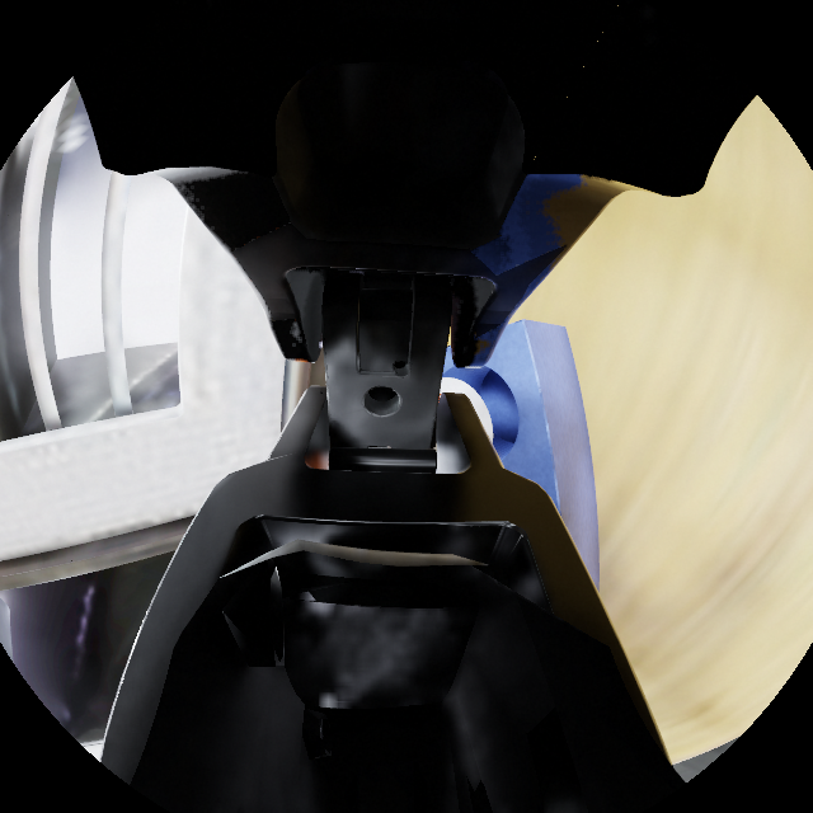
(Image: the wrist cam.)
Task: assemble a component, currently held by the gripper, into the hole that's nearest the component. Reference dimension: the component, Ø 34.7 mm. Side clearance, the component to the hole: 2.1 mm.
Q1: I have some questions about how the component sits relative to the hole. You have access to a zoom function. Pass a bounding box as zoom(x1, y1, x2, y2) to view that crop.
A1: zoom(360, 300, 580, 520)
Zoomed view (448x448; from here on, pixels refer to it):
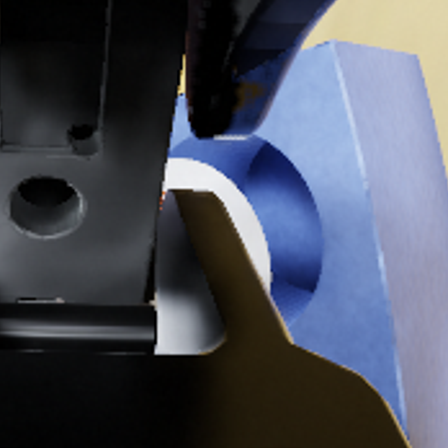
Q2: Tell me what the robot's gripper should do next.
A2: Swing the component's rear end 4° toward the camera, pivoting on its leading end. Move the component 2 mm up in the image and 2 mm toward the camera. Then guide it straight in.
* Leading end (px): [188, 261]
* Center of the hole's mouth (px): [226, 237]
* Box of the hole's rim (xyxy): [144, 128, 323, 342]
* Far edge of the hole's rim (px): [150, 263]
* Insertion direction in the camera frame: [0.71, -0.16, 0.68]
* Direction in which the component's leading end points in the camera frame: [0.76, -0.16, 0.63]
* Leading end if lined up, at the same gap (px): [193, 248]
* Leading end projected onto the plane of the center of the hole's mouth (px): [221, 249]
